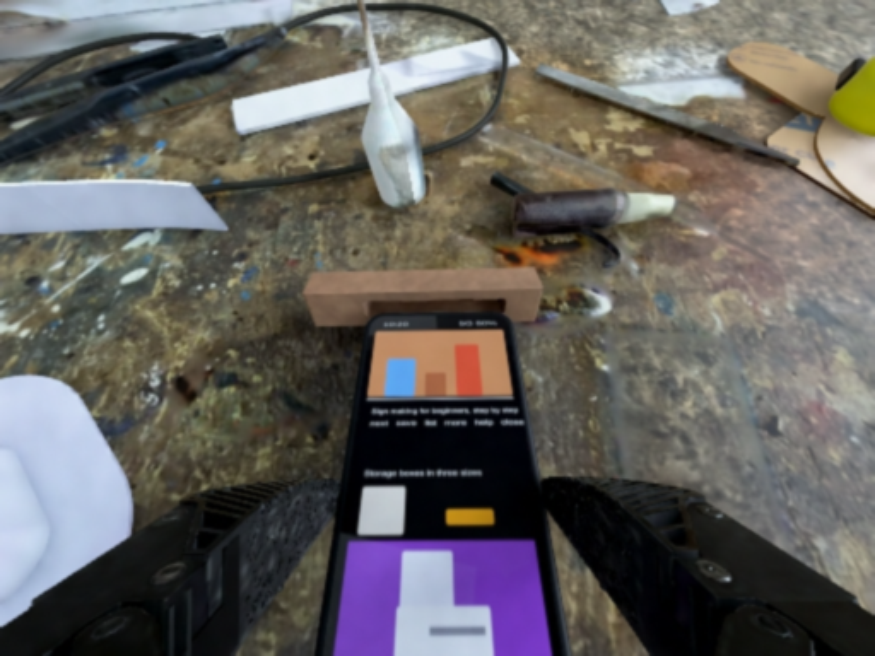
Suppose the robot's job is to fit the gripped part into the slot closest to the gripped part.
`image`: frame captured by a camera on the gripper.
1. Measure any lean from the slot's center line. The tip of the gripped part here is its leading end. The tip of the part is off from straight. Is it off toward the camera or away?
toward
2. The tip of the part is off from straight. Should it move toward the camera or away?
away
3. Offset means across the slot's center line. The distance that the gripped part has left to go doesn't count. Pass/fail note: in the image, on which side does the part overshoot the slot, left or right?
Right
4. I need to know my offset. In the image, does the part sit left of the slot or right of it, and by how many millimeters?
Right of it, 2.6 mm
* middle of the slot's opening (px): [434, 307]
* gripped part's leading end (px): [439, 316]
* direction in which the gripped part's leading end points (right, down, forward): [0.00, -0.82, 0.57]
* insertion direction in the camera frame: [-0.01, -0.68, 0.73]
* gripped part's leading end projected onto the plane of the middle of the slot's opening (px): [439, 308]
